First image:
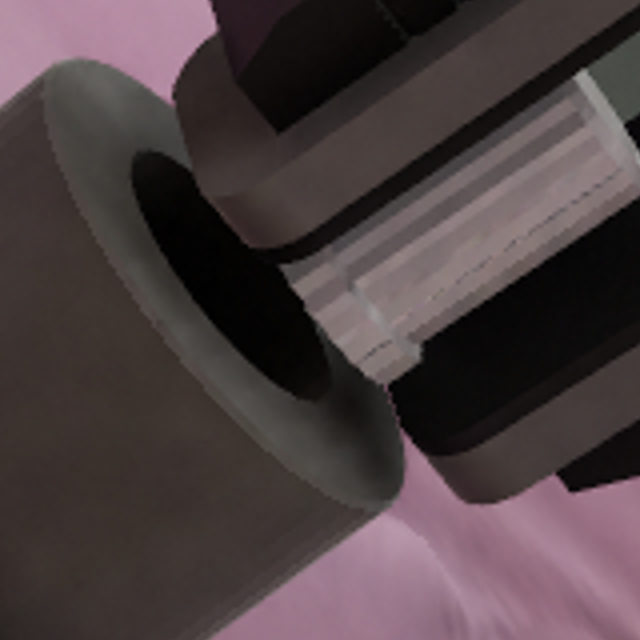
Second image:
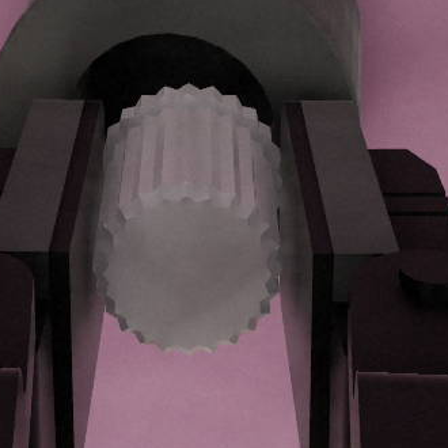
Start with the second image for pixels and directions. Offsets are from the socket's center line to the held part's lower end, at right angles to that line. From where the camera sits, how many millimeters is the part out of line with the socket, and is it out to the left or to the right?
3 mm, to the right
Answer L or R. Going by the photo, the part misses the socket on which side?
R
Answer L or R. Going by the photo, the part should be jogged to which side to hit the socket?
L
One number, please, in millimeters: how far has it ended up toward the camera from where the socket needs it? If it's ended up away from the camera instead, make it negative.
-1 mm
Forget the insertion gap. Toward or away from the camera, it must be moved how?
Toward the camera
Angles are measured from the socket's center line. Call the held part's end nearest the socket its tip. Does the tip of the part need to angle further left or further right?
Further right
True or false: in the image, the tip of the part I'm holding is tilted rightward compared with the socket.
False
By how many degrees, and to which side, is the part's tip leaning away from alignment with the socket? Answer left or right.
5 degrees, left
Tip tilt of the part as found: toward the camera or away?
As found, the tip is tilted 5° away from the camera.
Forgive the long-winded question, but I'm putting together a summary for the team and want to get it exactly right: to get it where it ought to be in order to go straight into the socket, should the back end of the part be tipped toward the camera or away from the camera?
Away
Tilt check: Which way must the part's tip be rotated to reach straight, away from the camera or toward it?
The tip must be rotated 5° toward the camera.
